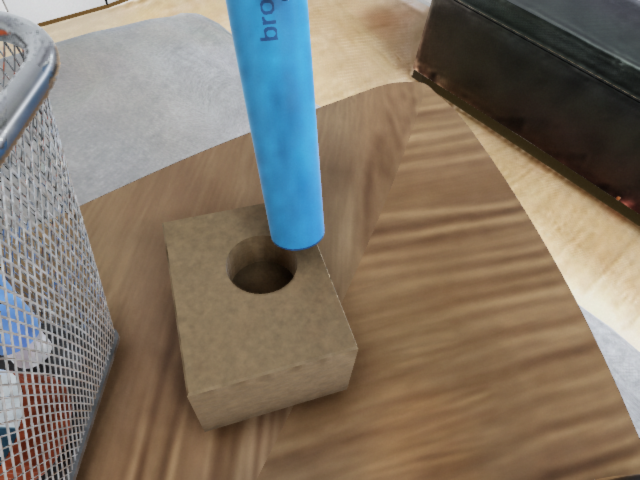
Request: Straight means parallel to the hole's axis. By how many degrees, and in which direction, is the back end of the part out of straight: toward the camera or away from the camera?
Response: 13°, away from the camera

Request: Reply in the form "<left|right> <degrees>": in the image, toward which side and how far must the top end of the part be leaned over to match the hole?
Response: right 6

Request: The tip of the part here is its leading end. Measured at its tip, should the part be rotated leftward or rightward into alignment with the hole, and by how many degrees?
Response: Leftward, 6°

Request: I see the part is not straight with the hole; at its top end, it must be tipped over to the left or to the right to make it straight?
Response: It must be tipped to the right.

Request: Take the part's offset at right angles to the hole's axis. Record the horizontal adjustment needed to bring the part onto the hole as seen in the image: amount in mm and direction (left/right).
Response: 12 mm left

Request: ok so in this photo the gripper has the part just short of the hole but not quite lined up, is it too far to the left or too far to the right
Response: too far to the right

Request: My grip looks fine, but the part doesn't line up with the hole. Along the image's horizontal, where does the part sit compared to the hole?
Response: To the right of it.

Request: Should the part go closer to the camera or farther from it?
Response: Closer

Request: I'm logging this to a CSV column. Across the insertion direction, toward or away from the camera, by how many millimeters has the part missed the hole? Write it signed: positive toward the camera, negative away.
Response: -6
